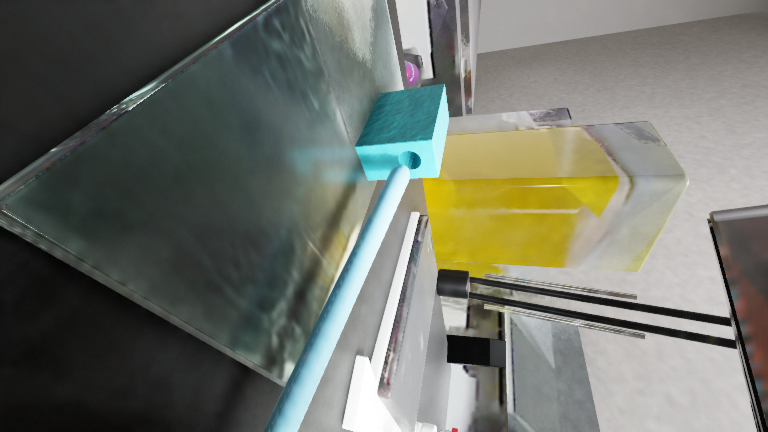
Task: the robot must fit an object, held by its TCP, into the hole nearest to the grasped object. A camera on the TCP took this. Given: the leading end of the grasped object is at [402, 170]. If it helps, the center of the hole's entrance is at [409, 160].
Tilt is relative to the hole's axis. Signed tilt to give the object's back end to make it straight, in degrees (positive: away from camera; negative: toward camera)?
-3.1°

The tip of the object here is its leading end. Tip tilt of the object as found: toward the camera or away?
As found, the tip is tilted 3.1° toward the camera.

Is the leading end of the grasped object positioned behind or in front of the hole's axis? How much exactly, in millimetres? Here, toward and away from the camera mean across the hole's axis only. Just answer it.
behind, 1 mm

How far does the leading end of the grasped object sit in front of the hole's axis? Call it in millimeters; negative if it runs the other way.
-1

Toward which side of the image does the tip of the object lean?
Right

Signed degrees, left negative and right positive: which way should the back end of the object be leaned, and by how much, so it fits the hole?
+6.1°
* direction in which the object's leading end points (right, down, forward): [0.34, -0.74, 0.58]
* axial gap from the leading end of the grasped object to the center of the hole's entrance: 7 mm
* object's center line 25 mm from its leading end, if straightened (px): [390, 211]
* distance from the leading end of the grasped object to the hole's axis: 2 mm
